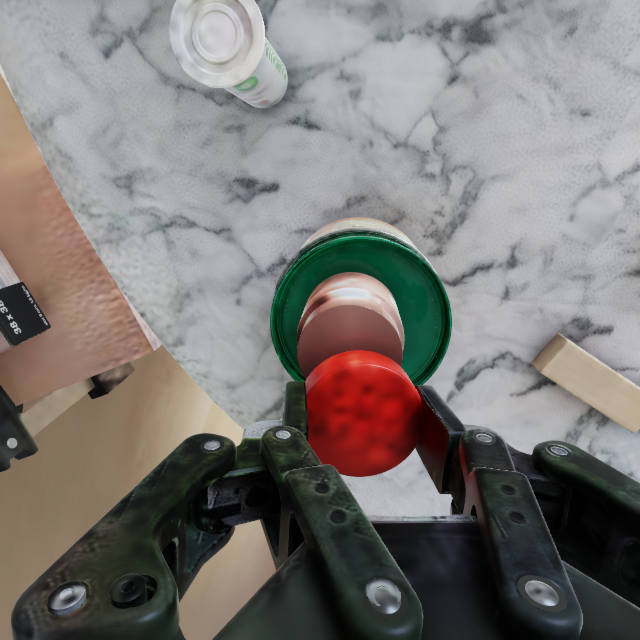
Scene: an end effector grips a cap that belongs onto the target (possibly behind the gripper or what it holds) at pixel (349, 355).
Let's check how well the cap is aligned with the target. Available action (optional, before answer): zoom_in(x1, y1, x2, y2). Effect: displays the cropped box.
zoom_in(220, 260, 510, 550)
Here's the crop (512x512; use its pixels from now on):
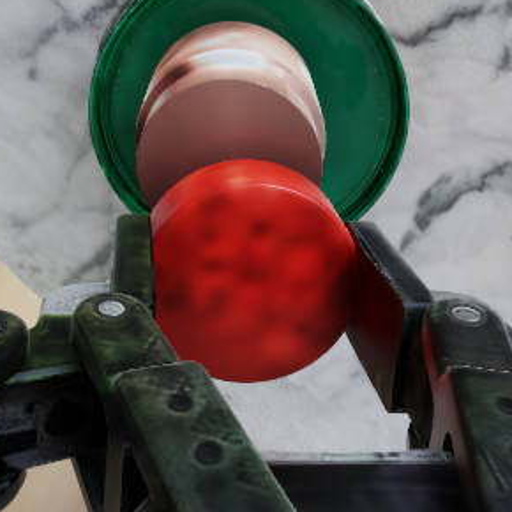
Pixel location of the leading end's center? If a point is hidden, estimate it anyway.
(242, 256)
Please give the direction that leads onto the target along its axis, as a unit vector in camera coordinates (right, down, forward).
[0.08, -0.32, 0.95]
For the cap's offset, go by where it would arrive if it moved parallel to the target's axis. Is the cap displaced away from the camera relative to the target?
Yes
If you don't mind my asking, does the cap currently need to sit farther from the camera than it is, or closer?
closer
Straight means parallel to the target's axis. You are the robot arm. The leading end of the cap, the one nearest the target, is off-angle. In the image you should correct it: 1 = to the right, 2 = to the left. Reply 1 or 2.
1
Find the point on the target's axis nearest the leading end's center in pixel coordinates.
(228, 179)
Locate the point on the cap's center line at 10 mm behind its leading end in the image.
(248, 278)
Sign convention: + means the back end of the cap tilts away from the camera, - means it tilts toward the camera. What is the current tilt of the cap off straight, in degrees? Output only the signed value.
-3.0
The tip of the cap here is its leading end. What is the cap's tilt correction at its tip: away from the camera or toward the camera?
The tip needs 3.0° toward the camera.
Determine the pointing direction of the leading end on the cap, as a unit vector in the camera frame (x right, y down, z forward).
[-0.05, -0.26, 0.96]
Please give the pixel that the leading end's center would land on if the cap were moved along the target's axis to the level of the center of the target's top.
(242, 243)
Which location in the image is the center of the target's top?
(228, 168)
